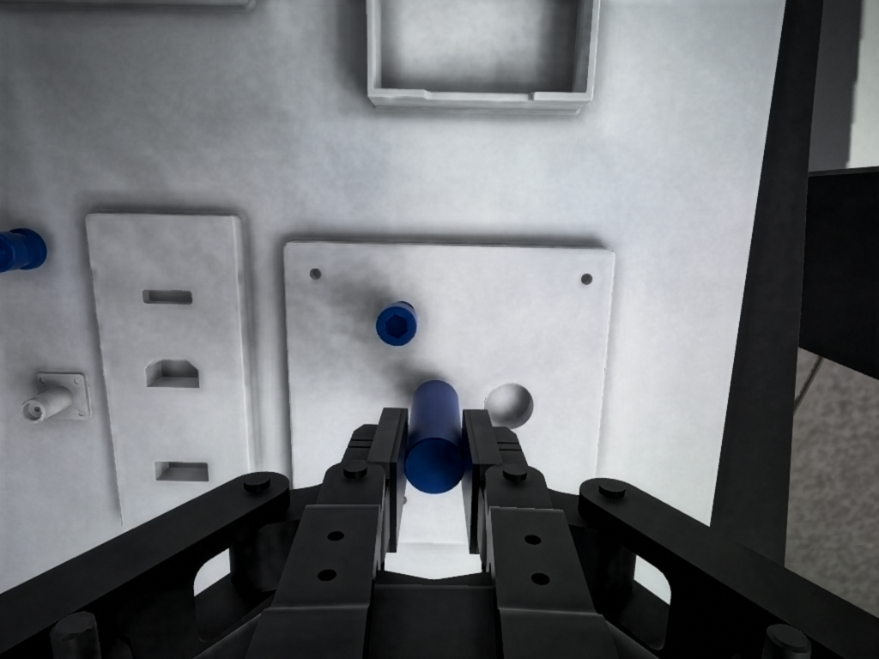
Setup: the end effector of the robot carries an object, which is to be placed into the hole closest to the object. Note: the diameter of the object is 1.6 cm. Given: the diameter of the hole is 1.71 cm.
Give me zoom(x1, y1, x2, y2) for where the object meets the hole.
zoom(330, 250, 620, 540)
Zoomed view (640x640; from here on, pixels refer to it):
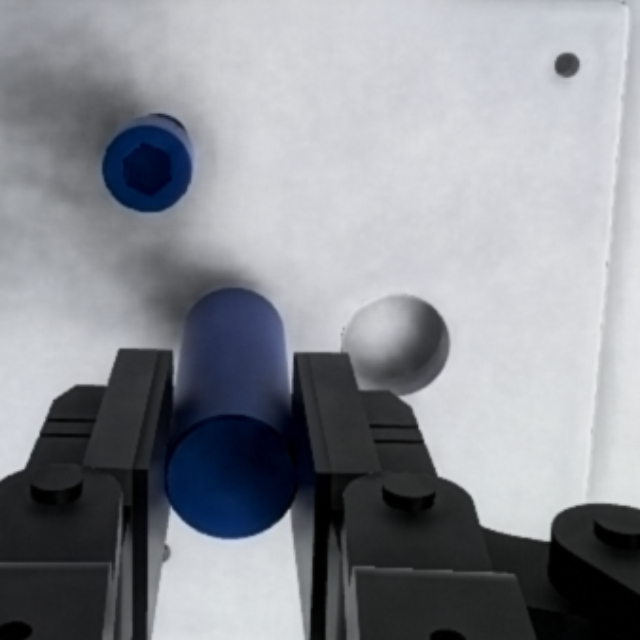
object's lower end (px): (233, 335)
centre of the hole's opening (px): (394, 345)
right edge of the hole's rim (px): (449, 338)
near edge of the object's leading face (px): (226, 287)
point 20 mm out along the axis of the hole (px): (410, 395)
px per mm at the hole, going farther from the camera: 5.9
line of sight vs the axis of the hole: 21.7°
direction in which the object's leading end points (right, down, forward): [0.00, -0.22, 0.98]
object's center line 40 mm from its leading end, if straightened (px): (227, 448)
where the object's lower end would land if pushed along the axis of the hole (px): (233, 328)
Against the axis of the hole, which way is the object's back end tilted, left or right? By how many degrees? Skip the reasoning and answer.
right, 0.7°
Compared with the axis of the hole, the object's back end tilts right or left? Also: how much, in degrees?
right, 0.7°
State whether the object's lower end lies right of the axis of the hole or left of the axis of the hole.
left
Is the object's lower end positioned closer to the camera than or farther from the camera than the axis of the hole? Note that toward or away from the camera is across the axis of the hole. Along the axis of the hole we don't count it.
closer
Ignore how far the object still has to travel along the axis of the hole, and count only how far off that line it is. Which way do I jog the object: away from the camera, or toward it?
away
